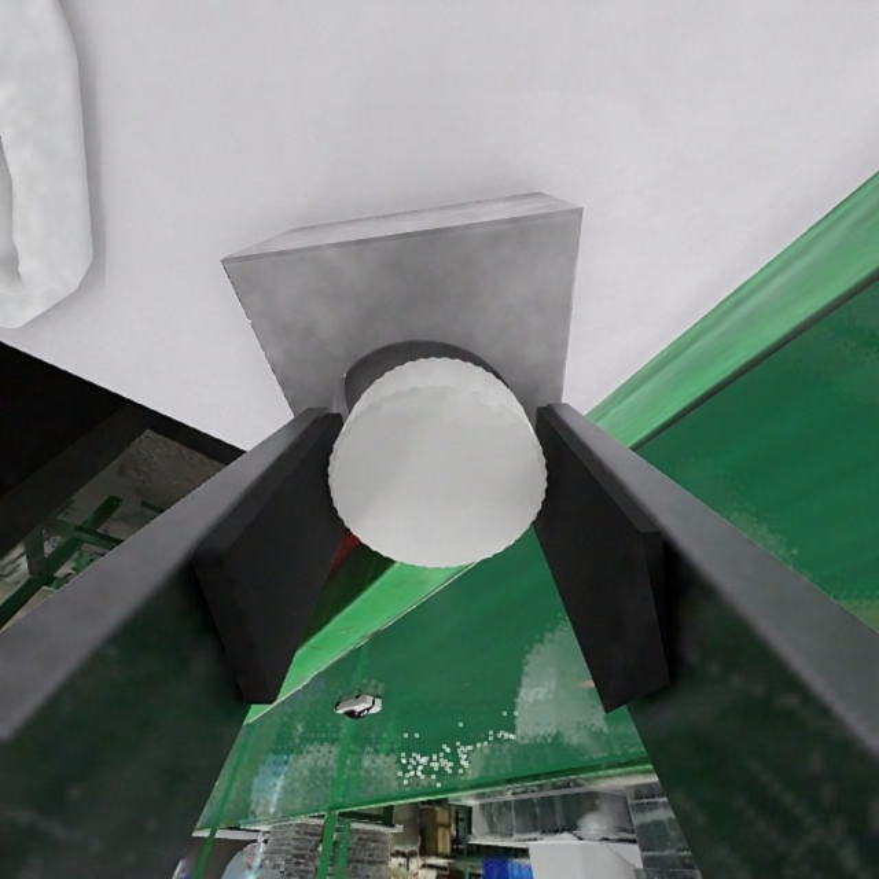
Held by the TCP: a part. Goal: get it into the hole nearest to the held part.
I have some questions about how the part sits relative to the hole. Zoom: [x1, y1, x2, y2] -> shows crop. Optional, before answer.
[240, 250, 680, 690]
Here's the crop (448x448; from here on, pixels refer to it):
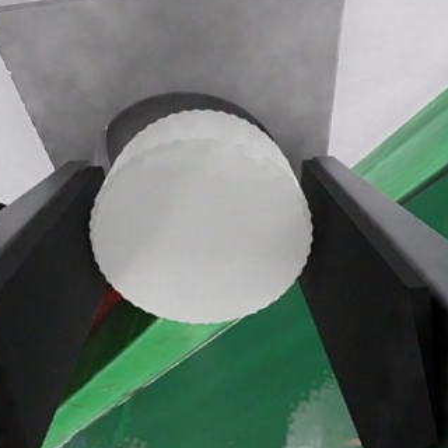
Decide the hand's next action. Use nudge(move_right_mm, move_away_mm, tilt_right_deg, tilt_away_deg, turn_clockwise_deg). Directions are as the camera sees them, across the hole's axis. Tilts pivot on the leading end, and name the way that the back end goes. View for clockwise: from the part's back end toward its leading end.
nudge(-3.5, 0.2, 0, 12, 0)
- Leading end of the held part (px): (202, 196)
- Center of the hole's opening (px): (187, 181)
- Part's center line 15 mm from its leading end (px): (200, 235)
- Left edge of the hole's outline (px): (94, 172)
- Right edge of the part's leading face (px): (289, 204)
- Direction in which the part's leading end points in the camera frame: [0.01, -0.46, 0.89]
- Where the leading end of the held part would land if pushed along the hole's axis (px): (202, 181)
